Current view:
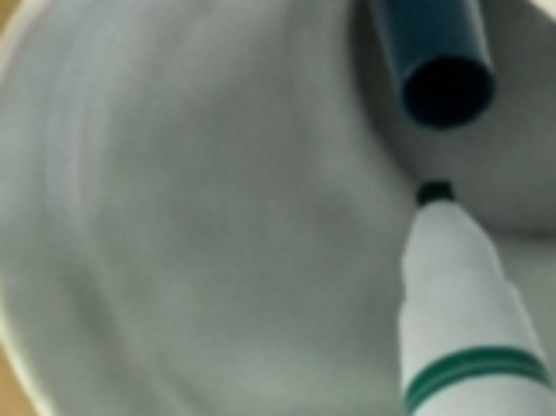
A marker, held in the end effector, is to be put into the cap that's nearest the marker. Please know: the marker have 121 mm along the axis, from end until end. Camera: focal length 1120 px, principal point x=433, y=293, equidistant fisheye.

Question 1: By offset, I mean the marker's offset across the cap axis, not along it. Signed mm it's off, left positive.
4.3 mm

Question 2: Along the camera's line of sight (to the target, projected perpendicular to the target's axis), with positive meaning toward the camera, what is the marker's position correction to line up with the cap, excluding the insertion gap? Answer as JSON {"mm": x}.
{"mm": 5.8}

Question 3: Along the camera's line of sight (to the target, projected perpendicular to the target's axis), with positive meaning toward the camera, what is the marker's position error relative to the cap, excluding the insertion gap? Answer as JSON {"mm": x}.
{"mm": -5.8}
